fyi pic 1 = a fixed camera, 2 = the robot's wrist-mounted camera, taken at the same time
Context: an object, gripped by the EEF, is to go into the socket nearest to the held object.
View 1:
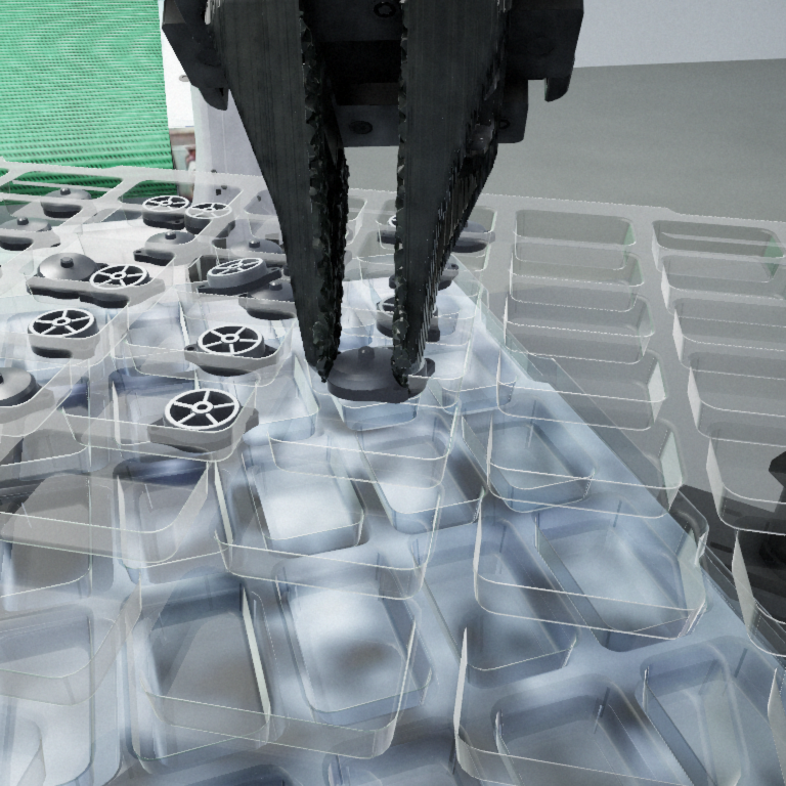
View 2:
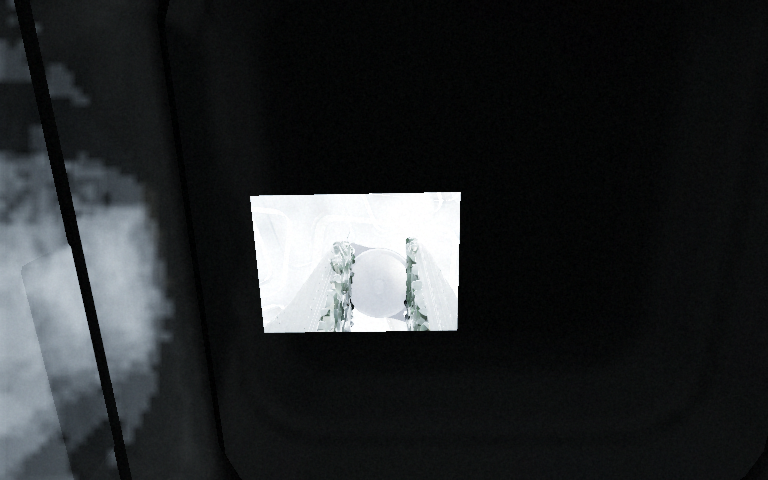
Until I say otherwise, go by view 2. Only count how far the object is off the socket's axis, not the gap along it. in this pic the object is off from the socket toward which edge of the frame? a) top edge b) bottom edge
b

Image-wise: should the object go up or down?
Up

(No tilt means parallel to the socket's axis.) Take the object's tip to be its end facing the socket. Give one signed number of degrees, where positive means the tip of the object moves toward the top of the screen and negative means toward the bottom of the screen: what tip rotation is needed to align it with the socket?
-8

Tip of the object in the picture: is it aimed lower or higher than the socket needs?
higher

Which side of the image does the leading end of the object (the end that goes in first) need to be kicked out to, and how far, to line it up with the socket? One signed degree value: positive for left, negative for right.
-4°

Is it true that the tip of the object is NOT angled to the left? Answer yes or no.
no

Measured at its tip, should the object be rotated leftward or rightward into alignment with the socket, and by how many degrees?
Rightward, 4°
